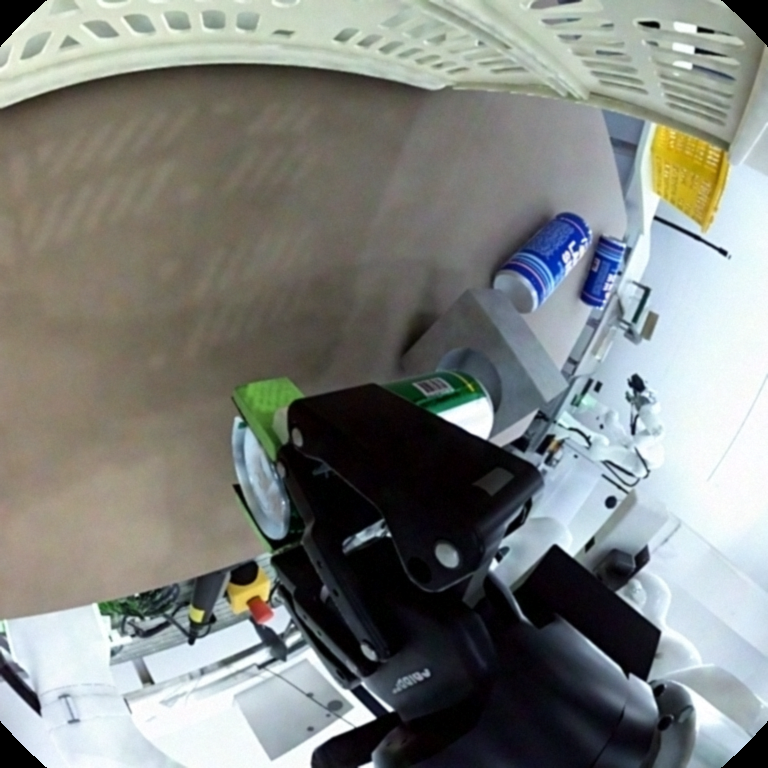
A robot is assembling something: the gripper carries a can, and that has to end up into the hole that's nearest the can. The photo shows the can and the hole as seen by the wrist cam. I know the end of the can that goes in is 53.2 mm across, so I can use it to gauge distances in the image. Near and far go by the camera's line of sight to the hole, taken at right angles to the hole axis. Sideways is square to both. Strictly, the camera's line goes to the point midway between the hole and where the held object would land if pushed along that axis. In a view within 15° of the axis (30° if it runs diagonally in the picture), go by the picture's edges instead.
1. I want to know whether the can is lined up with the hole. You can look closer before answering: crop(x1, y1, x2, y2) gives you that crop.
crop(120, 210, 560, 650)
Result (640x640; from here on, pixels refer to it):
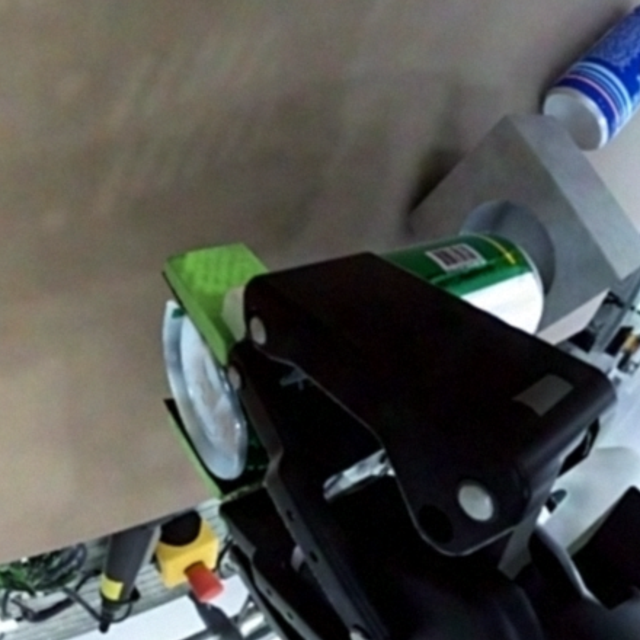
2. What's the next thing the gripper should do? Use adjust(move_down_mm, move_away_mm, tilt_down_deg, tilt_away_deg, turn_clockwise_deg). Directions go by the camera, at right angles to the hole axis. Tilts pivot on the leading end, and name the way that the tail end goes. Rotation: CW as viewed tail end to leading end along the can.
adjust(-12.4, 11.9, 4, -2, 0)
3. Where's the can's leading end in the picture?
(496, 290)
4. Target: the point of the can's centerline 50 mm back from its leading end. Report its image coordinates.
(413, 320)
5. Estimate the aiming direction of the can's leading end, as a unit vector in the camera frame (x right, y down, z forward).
[0.75, -0.16, 0.64]
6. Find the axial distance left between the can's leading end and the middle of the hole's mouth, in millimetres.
32 mm
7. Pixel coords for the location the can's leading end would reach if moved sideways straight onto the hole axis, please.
(465, 273)
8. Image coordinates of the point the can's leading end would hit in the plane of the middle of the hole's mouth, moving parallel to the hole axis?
(532, 273)
